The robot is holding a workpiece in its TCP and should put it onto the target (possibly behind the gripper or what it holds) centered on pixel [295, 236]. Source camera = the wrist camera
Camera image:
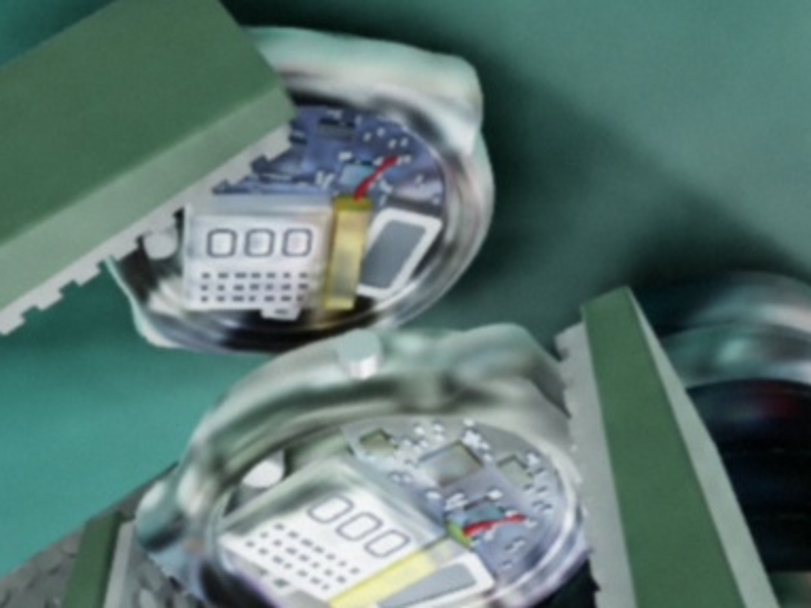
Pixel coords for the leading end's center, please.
x=386, y=466
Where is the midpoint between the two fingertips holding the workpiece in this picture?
x=389, y=493
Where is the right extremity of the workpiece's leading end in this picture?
x=590, y=441
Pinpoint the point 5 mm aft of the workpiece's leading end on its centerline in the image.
x=391, y=503
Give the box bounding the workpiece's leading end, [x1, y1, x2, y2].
[182, 322, 589, 581]
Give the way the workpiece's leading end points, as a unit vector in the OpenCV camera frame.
[-0.07, -0.77, 0.63]
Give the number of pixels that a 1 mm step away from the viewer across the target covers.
6.2
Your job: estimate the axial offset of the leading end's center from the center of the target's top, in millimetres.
28.4
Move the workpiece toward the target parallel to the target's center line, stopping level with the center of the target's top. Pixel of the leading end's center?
x=355, y=267
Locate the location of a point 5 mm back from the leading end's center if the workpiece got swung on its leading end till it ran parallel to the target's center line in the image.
x=392, y=505
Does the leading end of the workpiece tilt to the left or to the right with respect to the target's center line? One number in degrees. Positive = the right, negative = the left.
1
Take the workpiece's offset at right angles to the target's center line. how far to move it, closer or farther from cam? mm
closer, 6.6 mm
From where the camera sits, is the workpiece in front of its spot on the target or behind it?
behind
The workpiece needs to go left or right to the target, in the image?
Left
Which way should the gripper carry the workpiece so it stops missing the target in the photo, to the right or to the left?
It should carry it to the left.
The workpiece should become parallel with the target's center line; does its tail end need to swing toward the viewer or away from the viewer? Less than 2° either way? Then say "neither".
away
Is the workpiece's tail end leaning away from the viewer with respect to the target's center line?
no
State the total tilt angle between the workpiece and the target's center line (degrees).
4
